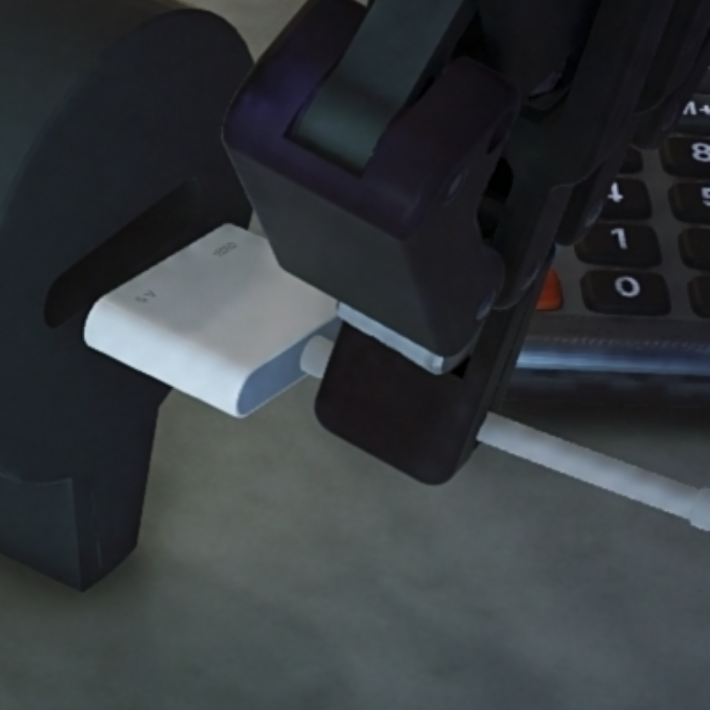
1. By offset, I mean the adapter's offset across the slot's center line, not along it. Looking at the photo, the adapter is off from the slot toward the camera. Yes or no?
No
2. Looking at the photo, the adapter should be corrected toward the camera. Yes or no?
Yes
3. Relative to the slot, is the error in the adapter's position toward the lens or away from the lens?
Away from the lens
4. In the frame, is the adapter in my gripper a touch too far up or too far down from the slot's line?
down
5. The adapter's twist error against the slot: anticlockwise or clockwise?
The twist error is clockwise.
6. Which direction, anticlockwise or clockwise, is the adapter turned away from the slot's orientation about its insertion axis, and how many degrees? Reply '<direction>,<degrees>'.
clockwise,7
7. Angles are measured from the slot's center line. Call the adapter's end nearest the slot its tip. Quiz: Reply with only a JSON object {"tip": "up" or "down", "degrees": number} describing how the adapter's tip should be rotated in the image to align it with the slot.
{"tip": "down", "degrees": 2}
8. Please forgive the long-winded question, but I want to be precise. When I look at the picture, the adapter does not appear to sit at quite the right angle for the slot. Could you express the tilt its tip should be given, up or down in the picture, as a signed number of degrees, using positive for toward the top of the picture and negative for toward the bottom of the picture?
-2°
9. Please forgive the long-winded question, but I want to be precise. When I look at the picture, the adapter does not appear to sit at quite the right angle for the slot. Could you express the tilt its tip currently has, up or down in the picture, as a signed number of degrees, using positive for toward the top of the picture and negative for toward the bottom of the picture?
+2°
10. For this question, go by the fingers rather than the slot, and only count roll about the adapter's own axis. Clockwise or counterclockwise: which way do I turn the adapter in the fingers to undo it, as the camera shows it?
counterclockwise
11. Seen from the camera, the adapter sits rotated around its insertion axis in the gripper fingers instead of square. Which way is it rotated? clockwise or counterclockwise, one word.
clockwise
